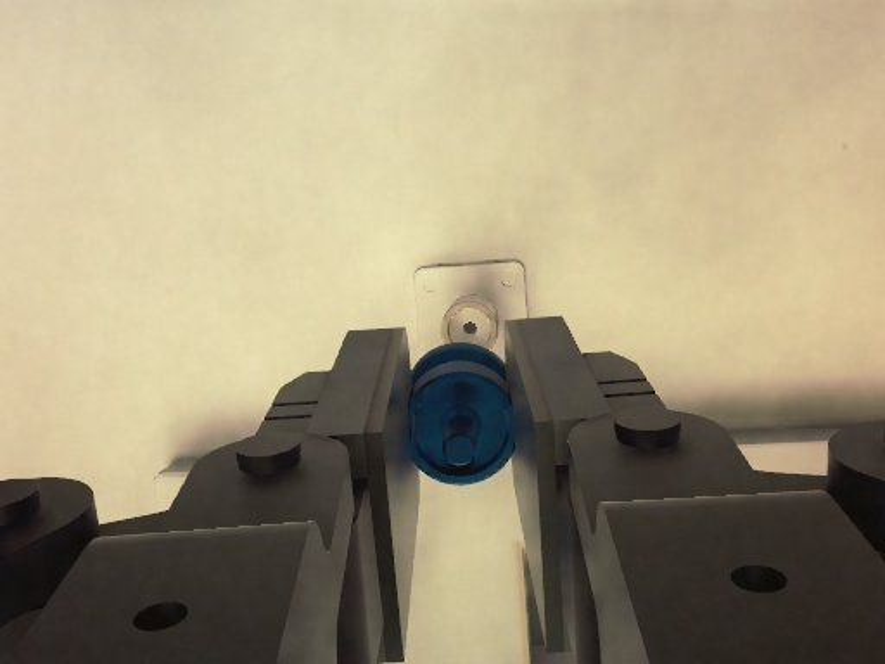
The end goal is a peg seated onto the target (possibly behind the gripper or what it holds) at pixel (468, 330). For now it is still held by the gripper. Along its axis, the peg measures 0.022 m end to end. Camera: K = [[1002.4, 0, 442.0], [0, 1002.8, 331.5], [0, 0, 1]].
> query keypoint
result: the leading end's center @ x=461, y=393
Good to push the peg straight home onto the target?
Not yet. Tilt the peg's back end 3.5 degrees left and 6.8 degrees up in the image, pivoting on its leading end. Shift the peg 6.9 mm up in the image. Then push it straight on.

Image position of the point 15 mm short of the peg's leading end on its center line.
x=461, y=429

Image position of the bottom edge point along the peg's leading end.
x=460, y=446

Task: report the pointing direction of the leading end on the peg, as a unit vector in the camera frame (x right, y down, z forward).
[0.02, -0.21, 0.98]

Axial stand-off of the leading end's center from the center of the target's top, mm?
Unclear when looking along the axis: roughly 6 to 21 mm. A look from the side would help.

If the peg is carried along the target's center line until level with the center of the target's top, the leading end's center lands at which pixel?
x=466, y=379

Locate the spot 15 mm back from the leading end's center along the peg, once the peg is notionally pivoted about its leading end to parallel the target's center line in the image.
x=453, y=414
